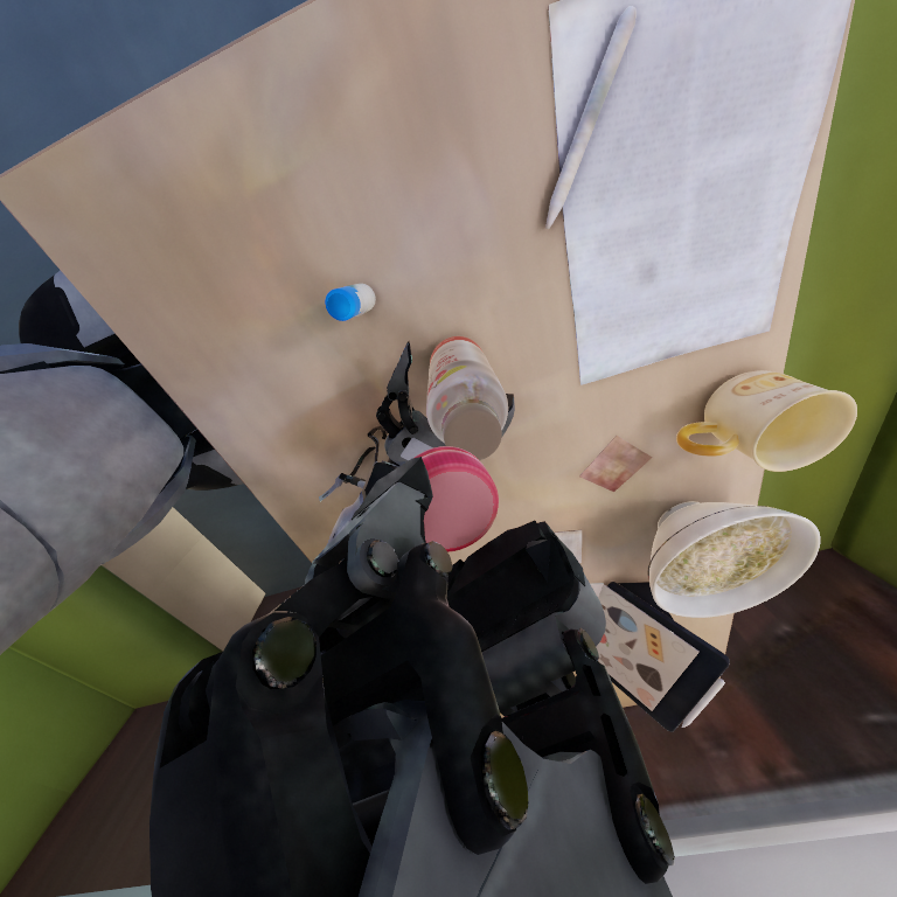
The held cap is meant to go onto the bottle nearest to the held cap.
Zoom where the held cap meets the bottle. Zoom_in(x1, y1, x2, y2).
zoom_in(320, 300, 570, 550)
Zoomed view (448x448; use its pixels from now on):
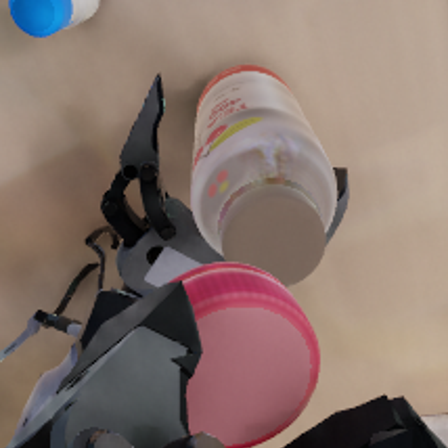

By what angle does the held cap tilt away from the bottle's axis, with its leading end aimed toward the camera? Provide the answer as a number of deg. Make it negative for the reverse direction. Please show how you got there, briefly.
Leading end at (220, 341)
10 mm back along its center line: (229, 361)
If it were straight, that would be at (220, 368)
The difference has a component of 5.2 px toward the camera
At about 3.41 px/mm, that's 5.2 / 3.41 = 1.5 mm
Its back end leans asin(1.5 / 10) = 9° that way, so its leading end points away from the camera
Answer: -9

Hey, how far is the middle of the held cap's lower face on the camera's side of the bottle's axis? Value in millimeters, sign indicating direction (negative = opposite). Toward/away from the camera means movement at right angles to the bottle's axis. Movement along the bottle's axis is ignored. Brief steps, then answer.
Leading end at (220, 341), bottle at (274, 245)
Gap along the axis ≈ 67.0 mm
Pushed straight on, it lands at (217, 222)
Its miss has a component of 30.4 px toward the camera
Scale that way ≈ 2.52 px/mm
Offset = 30.4 / 2.52 = 12.1 mm
Answer: +12.1

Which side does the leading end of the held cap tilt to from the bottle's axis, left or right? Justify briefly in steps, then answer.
Leading end at (220, 341)
10 mm back along its center line: (229, 361)
If it were straight, that would be at (220, 368)
The difference has a component of 9.2 px right
At about 4.39 px/mm, that's 9.2 / 4.39 = 2.1 mm
Its back end leans asin(2.1 / 10) = 12° that way, so its leading end points left
Answer: left

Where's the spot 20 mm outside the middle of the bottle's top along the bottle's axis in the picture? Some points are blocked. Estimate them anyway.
(280, 274)

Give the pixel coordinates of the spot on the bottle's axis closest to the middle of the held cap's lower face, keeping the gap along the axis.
(300, 370)
